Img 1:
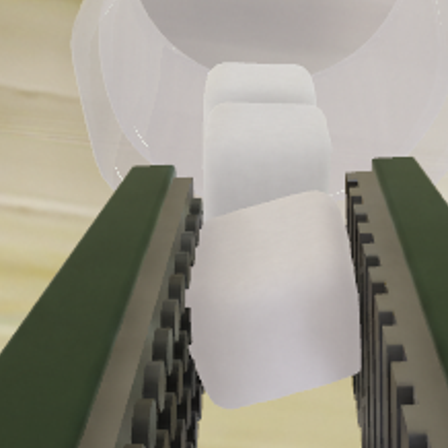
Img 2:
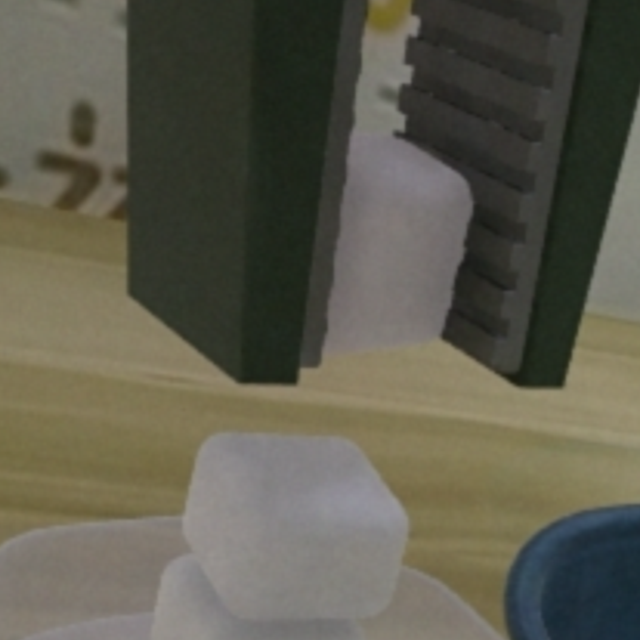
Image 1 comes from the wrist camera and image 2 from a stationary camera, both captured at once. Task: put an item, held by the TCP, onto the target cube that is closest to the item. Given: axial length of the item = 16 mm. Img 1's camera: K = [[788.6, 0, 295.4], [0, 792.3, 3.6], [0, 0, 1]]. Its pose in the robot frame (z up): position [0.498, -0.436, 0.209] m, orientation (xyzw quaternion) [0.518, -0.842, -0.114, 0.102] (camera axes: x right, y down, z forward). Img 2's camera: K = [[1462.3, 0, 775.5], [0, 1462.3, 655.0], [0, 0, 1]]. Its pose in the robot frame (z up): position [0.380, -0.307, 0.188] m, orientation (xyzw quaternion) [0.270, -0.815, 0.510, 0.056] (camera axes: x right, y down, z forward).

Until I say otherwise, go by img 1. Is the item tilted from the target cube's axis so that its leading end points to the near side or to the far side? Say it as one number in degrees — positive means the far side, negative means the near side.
1
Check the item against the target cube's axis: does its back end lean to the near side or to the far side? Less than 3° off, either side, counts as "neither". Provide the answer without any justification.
neither
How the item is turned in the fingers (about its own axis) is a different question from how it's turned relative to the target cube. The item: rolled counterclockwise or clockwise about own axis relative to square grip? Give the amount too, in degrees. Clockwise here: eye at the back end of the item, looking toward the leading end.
15° counterclockwise
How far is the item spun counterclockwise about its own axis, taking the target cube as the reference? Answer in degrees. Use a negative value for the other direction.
20
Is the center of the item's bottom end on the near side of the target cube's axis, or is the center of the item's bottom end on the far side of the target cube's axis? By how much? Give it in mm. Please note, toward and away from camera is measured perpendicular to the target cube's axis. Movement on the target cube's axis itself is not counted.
2.1 mm to the near side
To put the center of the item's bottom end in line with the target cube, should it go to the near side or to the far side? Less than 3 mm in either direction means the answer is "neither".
neither
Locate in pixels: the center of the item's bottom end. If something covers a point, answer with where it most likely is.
(275, 245)
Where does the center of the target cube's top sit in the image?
(267, 198)
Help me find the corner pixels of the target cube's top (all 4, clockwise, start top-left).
(209, 141), (331, 145), (321, 251), (205, 249)
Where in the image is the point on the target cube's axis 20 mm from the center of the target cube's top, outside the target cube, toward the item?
(271, 303)
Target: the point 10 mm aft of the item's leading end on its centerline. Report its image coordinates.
(275, 304)
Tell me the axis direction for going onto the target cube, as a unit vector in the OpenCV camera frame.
[-0.05, -0.30, 0.95]
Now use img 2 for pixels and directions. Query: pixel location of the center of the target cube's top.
(310, 467)
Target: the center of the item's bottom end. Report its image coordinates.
(338, 328)
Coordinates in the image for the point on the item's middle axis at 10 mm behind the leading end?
(360, 222)
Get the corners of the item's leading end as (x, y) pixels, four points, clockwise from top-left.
(222, 304), (358, 294), (448, 351), (317, 368)
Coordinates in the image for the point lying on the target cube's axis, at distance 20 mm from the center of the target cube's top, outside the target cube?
(359, 268)
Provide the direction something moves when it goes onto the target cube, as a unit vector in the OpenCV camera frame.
[-0.37, 0.80, 0.47]
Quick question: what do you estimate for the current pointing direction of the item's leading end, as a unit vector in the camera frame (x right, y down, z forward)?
[-0.33, 0.81, 0.48]
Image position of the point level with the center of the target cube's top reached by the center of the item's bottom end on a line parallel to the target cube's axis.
(307, 455)
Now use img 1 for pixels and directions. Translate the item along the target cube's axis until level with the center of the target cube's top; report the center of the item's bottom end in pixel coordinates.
(272, 183)
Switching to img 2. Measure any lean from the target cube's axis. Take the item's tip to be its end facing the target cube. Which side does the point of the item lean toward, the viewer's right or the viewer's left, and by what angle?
The viewer's right, 2°
